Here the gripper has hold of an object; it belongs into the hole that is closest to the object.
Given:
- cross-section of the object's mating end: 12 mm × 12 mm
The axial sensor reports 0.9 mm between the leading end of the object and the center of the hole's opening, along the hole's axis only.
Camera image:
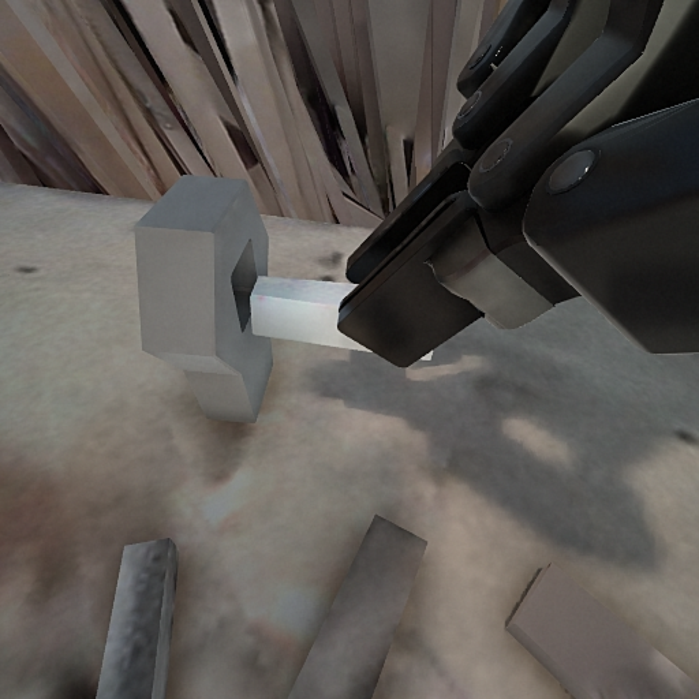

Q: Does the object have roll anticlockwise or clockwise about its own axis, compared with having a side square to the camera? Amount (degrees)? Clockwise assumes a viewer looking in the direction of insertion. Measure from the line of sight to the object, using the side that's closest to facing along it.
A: 30.0° anticlockwise
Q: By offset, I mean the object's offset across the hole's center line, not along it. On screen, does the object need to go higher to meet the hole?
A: Yes
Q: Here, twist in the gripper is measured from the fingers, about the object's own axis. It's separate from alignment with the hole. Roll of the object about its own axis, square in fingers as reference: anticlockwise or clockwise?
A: Clockwise
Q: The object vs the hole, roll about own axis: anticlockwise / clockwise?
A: Clockwise
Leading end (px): (253, 304)
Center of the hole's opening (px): (246, 285)
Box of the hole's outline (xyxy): [229, 236, 259, 335]
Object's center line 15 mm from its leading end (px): (312, 311)
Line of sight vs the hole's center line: 73.1°
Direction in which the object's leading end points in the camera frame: [-0.99, -0.11, 0.00]
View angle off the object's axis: 75.8°
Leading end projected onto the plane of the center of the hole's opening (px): (249, 304)
